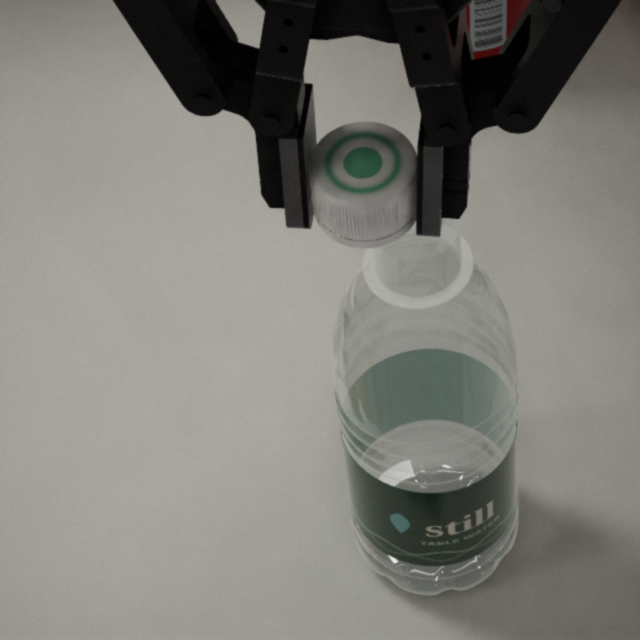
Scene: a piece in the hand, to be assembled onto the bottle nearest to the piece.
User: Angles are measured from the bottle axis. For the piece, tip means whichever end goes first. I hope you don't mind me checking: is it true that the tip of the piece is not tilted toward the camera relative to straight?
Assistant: Yes
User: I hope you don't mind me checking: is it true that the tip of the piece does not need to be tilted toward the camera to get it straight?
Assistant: No
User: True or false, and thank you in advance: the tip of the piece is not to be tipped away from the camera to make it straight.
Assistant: True
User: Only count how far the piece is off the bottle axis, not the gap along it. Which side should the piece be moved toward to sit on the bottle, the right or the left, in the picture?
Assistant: right
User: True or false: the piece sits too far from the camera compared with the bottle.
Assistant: True
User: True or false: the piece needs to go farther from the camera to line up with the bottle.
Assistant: False
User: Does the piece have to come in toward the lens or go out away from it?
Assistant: in
